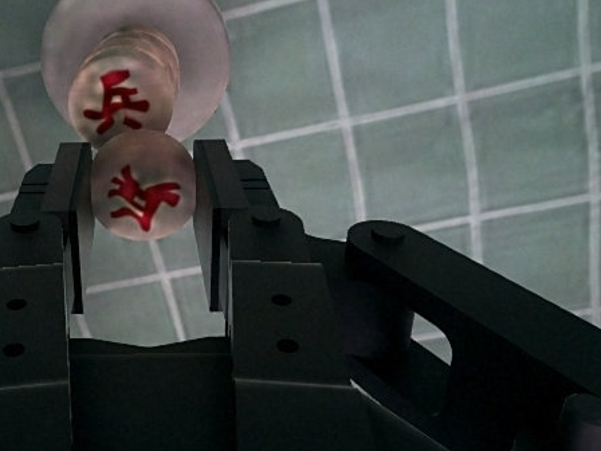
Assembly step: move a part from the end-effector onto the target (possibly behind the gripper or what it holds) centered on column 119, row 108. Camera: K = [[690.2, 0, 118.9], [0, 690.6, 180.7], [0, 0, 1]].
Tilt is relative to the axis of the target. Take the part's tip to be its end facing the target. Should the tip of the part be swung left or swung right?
It should be swung right.
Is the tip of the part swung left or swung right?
It's swung left.
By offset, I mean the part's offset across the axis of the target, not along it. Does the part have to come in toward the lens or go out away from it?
in
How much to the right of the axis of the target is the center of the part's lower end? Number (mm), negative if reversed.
10
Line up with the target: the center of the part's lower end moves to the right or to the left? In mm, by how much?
10 mm left
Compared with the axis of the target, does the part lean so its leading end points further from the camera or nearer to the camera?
nearer
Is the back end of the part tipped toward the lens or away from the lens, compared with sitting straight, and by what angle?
Away from the lens, 4.6°
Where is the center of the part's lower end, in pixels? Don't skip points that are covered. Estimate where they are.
[142, 175]
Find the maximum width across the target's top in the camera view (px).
106
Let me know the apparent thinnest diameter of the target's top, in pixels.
100
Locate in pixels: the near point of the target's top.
[132, 57]
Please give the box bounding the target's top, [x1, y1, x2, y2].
[66, 55, 171, 157]
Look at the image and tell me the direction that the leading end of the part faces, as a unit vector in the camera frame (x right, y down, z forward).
[0.02, -0.49, 0.87]
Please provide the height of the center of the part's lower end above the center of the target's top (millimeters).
5
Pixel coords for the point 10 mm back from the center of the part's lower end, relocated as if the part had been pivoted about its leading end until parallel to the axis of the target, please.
[139, 192]
